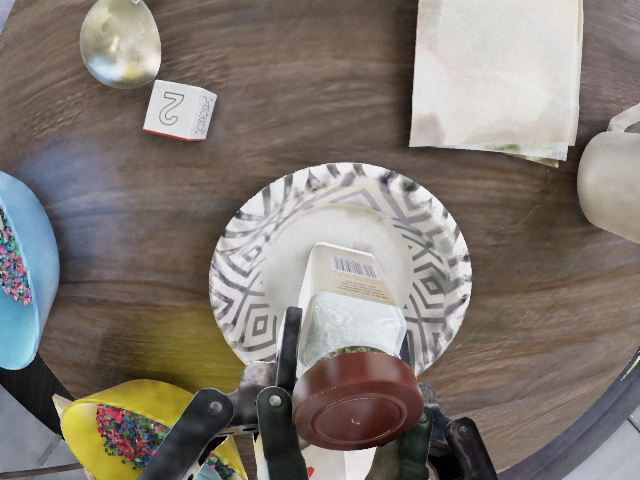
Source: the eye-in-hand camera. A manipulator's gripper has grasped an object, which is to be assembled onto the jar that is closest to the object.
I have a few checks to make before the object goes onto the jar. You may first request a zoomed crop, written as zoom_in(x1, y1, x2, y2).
zoom_in(260, 280, 460, 480)
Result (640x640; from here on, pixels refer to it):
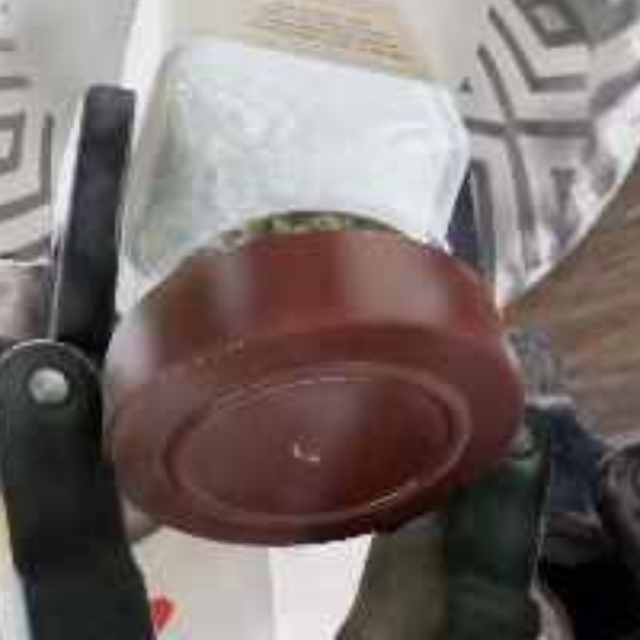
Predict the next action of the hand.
Swing the object's back end 9° closer to the camera, pivoting on its leading end. Then slide it straight on.
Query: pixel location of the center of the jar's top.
(300, 328)
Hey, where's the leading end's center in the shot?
(305, 364)
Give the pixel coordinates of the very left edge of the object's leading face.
(110, 390)
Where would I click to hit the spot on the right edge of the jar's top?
(464, 298)
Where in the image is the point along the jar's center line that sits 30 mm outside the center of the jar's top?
(331, 530)
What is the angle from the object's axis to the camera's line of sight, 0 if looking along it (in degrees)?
53°
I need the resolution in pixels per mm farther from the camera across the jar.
6.2
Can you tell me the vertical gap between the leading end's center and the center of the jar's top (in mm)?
6.1 mm
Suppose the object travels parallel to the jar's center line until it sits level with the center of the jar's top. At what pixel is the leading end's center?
(299, 328)
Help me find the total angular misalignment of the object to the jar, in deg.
9°
